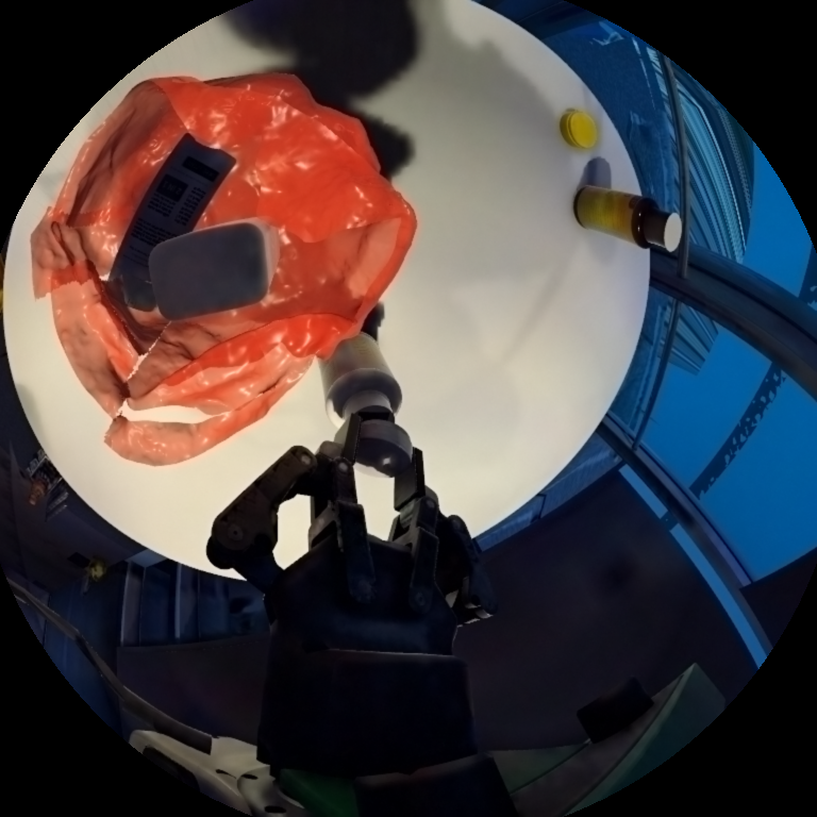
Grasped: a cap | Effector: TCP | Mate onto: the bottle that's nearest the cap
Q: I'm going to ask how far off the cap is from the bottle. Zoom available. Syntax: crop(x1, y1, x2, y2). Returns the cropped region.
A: crop(330, 380, 440, 490)
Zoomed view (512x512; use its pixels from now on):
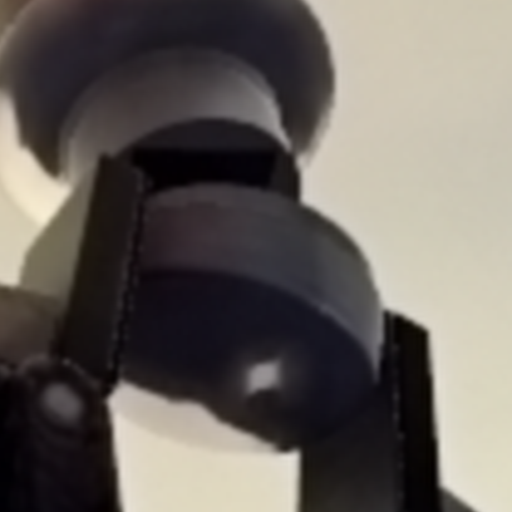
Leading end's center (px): [239, 277]
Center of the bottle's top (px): [193, 208]
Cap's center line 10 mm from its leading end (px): [226, 336]
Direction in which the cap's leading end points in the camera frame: [0.10, -0.69, 0.71]
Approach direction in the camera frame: [-0.31, -0.61, 0.73]
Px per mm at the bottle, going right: 7.1
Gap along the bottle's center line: 14.8 mm
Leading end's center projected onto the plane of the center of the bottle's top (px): [213, 206]
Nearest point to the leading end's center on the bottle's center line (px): [218, 280]
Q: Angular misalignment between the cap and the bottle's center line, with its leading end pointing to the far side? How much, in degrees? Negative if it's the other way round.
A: 0
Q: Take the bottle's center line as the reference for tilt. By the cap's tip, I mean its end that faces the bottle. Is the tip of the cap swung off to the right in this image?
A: Yes.
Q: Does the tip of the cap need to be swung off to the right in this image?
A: No.
